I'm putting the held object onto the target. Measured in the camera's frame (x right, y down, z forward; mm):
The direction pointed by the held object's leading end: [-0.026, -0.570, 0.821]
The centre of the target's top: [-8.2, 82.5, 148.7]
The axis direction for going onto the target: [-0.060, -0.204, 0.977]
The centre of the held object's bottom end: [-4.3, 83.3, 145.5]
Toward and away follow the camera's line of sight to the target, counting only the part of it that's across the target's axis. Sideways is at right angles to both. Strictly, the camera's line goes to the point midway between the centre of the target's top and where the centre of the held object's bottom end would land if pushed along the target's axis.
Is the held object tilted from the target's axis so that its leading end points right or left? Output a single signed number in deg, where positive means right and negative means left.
+2
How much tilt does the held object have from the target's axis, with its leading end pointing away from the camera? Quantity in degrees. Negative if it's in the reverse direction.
-23
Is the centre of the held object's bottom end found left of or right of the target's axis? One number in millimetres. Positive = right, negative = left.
+4
